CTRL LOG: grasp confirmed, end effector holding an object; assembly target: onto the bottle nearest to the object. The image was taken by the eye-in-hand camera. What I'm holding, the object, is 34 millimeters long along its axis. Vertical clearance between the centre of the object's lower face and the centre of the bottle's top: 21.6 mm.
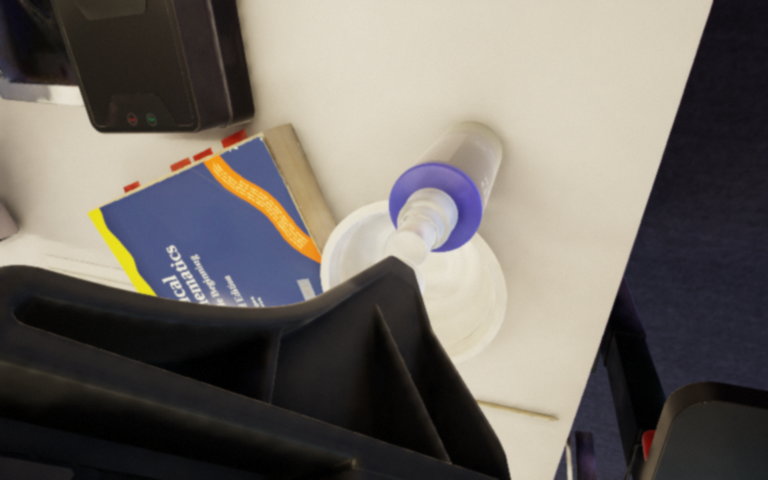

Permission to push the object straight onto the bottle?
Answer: Not yet. Shift the object 1.8 mm to the left and 2.9 mm toward the top of the picture. Then slide it straight on.
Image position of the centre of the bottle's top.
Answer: [407, 250]
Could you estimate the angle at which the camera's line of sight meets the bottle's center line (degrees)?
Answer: 30
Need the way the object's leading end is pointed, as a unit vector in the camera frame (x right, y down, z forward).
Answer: [0.31, -0.41, 0.86]
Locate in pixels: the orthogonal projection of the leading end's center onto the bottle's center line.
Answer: [392, 273]
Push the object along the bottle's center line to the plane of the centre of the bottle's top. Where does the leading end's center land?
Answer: [411, 256]
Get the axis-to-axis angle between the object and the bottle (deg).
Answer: 1
